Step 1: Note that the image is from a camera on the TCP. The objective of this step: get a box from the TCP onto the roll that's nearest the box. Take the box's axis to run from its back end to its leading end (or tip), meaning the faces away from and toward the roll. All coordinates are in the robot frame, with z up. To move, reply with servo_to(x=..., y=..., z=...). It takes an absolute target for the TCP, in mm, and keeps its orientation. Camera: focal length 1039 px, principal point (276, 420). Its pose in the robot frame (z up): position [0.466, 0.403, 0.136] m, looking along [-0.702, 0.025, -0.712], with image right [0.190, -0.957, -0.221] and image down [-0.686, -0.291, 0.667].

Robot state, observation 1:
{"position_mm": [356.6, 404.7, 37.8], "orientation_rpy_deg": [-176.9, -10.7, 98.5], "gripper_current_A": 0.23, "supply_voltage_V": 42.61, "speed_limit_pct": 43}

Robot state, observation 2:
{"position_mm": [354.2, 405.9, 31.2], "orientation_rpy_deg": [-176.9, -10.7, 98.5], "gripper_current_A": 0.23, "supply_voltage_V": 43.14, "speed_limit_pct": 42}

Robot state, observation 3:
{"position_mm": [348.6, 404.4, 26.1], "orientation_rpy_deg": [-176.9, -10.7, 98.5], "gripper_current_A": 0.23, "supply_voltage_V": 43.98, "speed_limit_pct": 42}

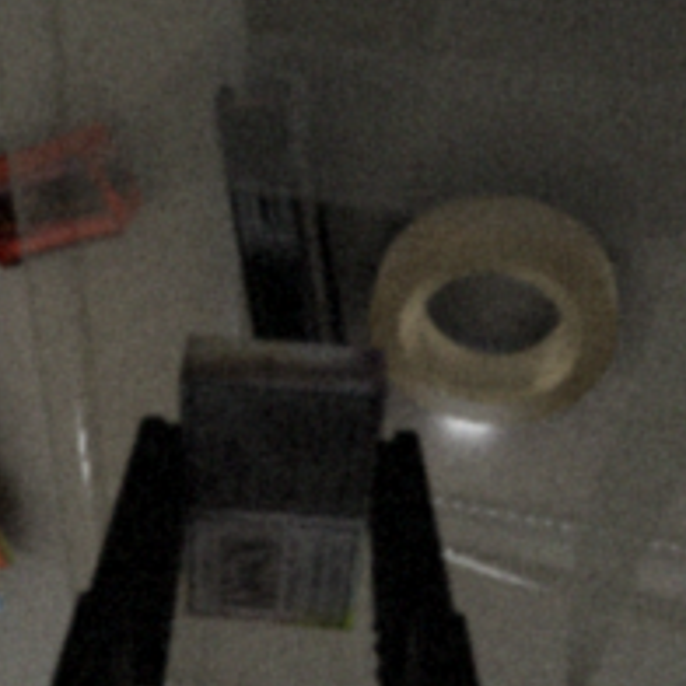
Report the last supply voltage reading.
43.98 V
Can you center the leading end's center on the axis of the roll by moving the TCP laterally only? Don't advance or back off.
servo_to(x=350.2, y=373.7, z=26.1)
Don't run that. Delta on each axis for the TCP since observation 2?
[-5.6, -1.5, -5.1]
